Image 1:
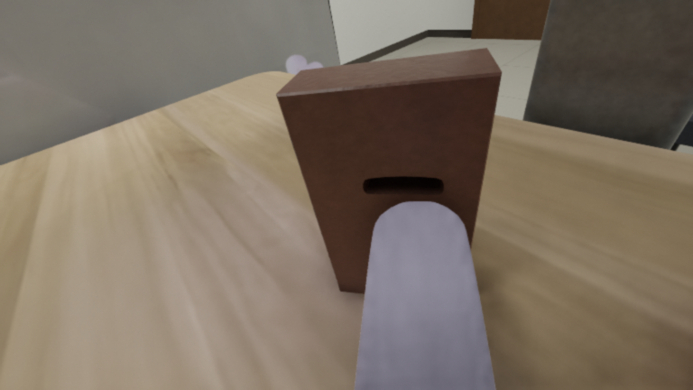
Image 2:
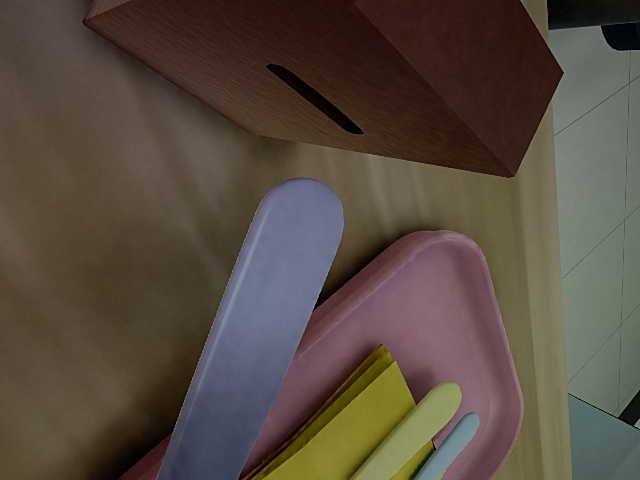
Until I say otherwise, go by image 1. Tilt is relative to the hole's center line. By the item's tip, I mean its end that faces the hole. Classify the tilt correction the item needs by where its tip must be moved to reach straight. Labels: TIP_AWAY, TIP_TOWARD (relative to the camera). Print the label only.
TIP_TOWARD
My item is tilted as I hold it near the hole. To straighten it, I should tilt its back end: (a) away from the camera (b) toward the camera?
a
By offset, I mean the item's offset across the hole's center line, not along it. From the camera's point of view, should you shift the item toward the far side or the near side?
The far side
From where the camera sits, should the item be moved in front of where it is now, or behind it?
behind
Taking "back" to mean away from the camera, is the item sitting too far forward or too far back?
too far forward
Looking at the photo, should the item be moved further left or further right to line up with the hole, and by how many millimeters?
Further left, 5.0 mm
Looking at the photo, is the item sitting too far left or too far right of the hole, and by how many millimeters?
Too far right, 5.0 mm
